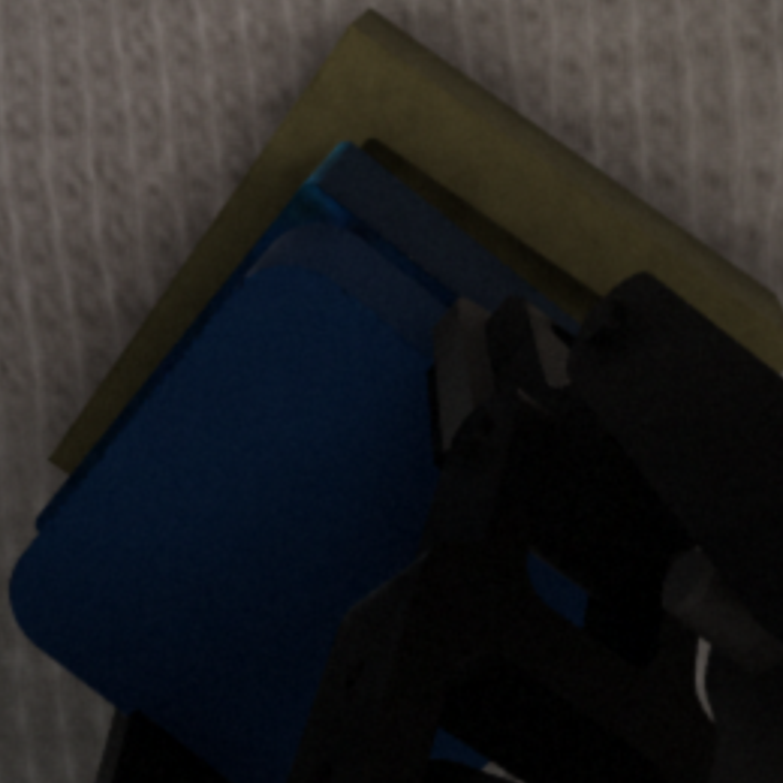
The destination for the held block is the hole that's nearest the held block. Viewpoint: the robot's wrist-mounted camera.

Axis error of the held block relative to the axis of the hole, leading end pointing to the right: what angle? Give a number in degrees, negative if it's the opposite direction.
+1
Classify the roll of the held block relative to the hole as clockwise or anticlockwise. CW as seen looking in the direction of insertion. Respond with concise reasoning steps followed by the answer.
Across its leading end, its midline runs from [222, 289] to [533, 535]
Matched to the hole, that would run from [215, 298] to [540, 526]
So it's rolled about 3° clockwise
So: Clockwise
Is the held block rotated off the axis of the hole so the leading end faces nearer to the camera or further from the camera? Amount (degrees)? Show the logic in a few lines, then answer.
If it were straight, the held block would be seen about 22° from end-on
It's seen about 21° from end-on
Its rear end leans 22 - 21 = 1° nearer to the camera, so its leading end points further from the camera
So: Further, 1°
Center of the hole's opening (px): [419, 401]
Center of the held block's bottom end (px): [379, 412]
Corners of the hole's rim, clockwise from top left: [369, 133], [694, 362], [465, 652], [153, 439]
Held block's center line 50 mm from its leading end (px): [332, 550]
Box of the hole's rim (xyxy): [153, 133, 694, 652]
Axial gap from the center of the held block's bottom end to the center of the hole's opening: 8.7 mm
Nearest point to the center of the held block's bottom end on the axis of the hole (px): [414, 421]
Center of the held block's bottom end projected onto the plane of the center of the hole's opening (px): [384, 393]
